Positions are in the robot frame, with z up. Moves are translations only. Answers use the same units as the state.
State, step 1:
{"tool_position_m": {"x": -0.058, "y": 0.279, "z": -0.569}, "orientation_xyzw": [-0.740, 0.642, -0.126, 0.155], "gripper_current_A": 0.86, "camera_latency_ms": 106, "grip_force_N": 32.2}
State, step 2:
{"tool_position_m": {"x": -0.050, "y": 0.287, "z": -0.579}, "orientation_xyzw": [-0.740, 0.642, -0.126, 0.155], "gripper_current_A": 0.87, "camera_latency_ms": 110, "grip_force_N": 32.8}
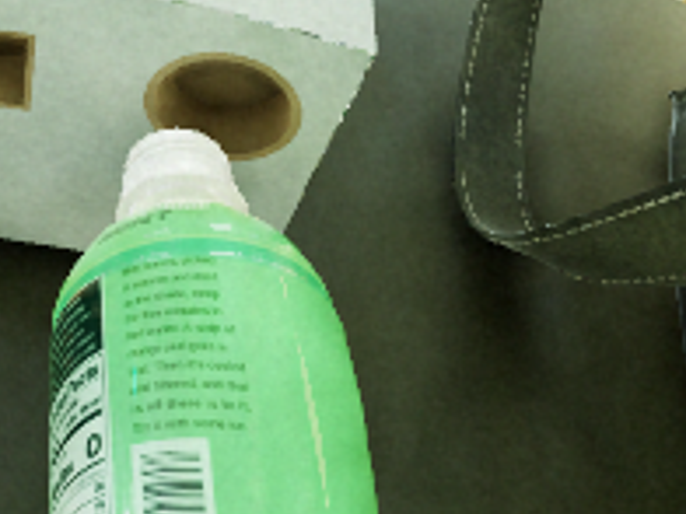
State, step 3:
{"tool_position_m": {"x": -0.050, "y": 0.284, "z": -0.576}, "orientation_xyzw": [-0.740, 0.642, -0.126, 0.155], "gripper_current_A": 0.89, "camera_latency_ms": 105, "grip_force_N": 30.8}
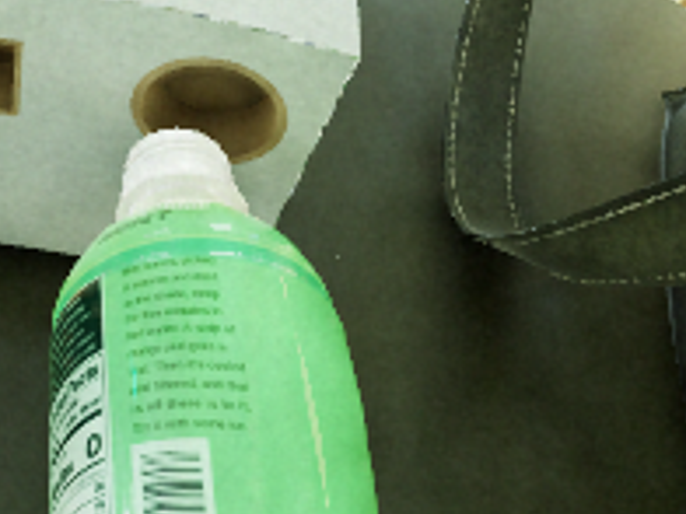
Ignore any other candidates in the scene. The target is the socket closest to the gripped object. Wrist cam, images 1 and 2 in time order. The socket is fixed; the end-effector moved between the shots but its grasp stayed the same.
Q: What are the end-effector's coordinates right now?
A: {"x": -0.050, "y": 0.284, "z": -0.576}

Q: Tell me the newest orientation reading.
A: [-0.740, 0.642, -0.126, 0.155]
